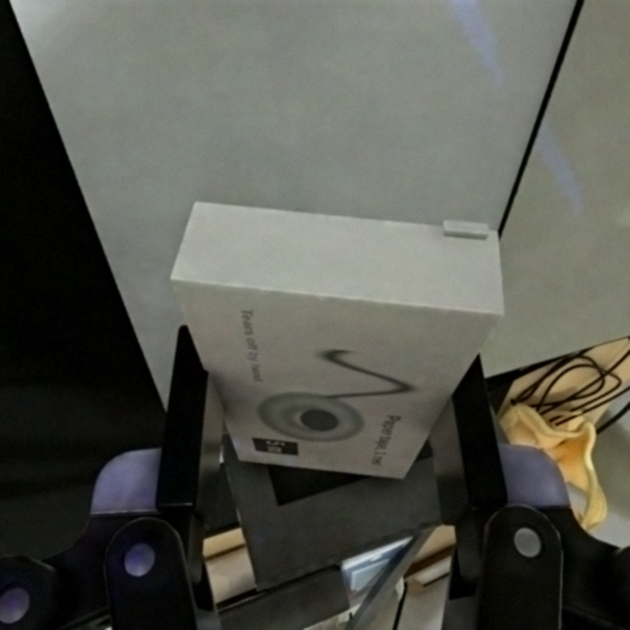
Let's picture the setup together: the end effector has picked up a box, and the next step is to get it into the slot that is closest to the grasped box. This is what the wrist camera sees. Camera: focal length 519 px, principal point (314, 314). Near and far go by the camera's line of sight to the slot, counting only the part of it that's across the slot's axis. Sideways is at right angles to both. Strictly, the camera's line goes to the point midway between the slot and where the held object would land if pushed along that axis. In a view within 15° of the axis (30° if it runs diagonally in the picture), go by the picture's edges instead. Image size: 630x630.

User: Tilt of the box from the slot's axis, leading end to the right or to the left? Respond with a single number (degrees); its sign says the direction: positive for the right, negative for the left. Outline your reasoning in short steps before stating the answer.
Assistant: Leading end at (323, 444)
50 mm back along its center line: (330, 374)
If it were straight, that would be at (345, 375)
The difference has a component of 14.0 px to the left
At about 4.52 px/mm, that's 14.0 / 4.52 = 3.1 mm
Its back end leans asin(3.1 / 50) = 4° that way, so its leading end points to the right
Final answer: 4
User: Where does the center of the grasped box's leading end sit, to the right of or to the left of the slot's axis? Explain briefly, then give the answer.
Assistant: Leading end at (323, 444), slot at (349, 451)
Gap along the axis ≈ 6.1 mm
Pushed straight in, it lands at (321, 450)
Its miss has a component of 26.2 px to the left
Scale that way ≈ 3.21 px/mm
Offset = 26.2 / 3.21 = 8.2 mm
Final answer: Left
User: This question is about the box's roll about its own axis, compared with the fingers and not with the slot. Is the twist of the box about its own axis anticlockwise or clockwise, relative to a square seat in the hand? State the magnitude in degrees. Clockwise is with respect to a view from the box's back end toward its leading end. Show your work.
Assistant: Across its leading end, its midline runs from (243, 435) to (404, 452)
Square in the fingers, that would run from (242, 445) to (403, 443)
So it's rolled about 7° clockwise
Final answer: 7° clockwise
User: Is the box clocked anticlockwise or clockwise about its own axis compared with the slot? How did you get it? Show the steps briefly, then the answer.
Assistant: Across its leading end, its midline runs from (243, 435) to (404, 452)
Matched to the slot, that would run from (244, 469) to (397, 420)
So it's rolled about 24° clockwise
Final answer: Clockwise
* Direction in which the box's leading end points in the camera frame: [-0.02, 0.52, 0.85]
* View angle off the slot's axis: 19°
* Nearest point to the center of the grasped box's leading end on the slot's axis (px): (351, 445)
